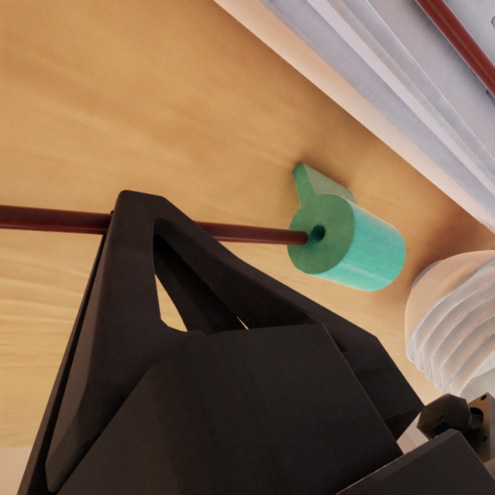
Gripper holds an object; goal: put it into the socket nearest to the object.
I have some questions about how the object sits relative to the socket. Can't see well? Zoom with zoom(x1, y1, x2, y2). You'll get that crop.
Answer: zoom(250, 180, 350, 280)
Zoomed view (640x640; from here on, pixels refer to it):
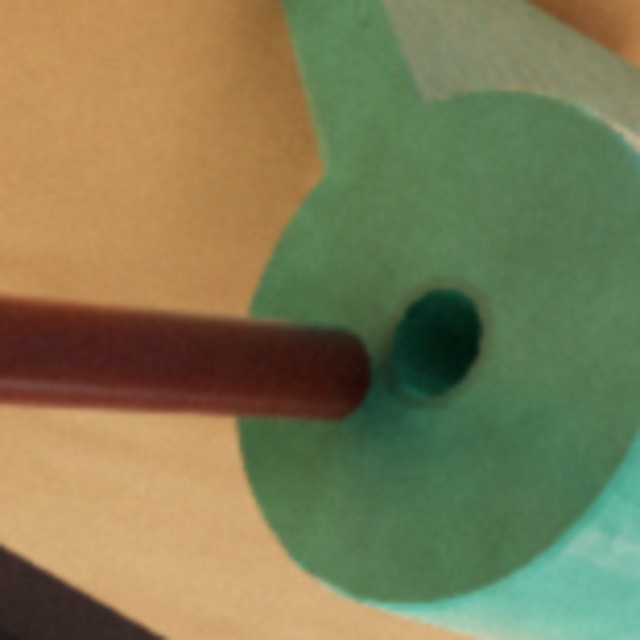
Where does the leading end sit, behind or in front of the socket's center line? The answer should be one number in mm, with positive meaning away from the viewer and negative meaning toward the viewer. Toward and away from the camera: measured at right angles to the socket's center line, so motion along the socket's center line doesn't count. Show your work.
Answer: Leading end at [332, 373], socket at [435, 342]
Gap along the axis ≈ 1.8 mm
Pushed straight in, it lands at [350, 380]
Its miss has a component of 63.9 px away from the viewer
Scale that way ≈ 11.36 px/mm
Offset = 63.9 / 11.36 = 5.6 mm
Answer: 5.6
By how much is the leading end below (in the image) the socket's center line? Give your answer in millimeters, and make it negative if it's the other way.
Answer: 4.4
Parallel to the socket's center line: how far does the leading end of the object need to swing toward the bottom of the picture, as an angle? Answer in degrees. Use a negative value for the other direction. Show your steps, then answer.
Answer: Leading end at [332, 373]
20 mm back along its center line: [127, 358]
If it were straight, that would be at [124, 291]
The difference has a component of 60.6 px toward the bottom of the picture
At about 16.34 px/mm, that's 60.6 / 16.34 = 3.7 mm
Its back end leans asin(3.7 / 20) = 11° that way, so its leading end points toward the top of the picture
Answer: 11
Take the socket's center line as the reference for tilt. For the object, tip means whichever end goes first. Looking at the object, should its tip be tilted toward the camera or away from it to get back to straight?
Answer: toward
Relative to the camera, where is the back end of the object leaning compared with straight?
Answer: Toward the camera
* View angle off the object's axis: 39°
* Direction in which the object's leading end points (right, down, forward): [0.73, 0.03, 0.69]
